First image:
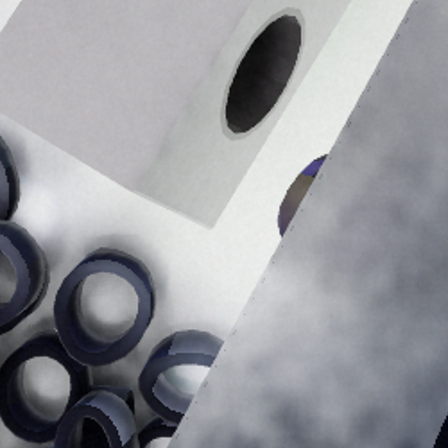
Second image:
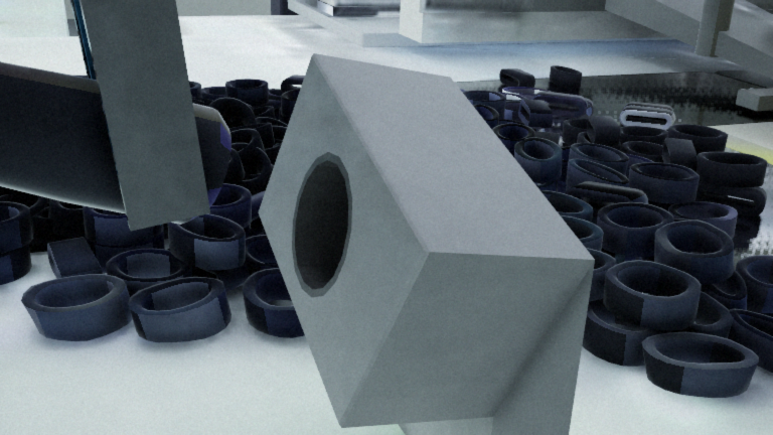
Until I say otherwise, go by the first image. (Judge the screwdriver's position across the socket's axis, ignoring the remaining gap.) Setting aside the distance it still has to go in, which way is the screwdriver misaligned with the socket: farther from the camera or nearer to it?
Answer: Nearer

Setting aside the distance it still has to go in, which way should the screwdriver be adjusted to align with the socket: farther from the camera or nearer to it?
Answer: Farther

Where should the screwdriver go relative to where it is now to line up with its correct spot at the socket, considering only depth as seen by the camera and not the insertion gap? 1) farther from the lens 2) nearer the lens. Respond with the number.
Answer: 1

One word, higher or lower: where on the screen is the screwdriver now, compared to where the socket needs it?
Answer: lower

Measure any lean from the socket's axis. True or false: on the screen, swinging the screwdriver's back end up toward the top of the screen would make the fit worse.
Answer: False

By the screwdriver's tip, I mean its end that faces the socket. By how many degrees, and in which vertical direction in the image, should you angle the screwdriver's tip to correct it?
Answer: 2° down

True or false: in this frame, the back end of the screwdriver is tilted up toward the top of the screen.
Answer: False

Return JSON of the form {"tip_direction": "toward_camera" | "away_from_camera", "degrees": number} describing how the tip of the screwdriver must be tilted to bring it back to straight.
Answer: {"tip_direction": "toward_camera", "degrees": 7}

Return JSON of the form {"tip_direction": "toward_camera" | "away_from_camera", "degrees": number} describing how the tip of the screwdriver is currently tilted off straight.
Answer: {"tip_direction": "away_from_camera", "degrees": 7}
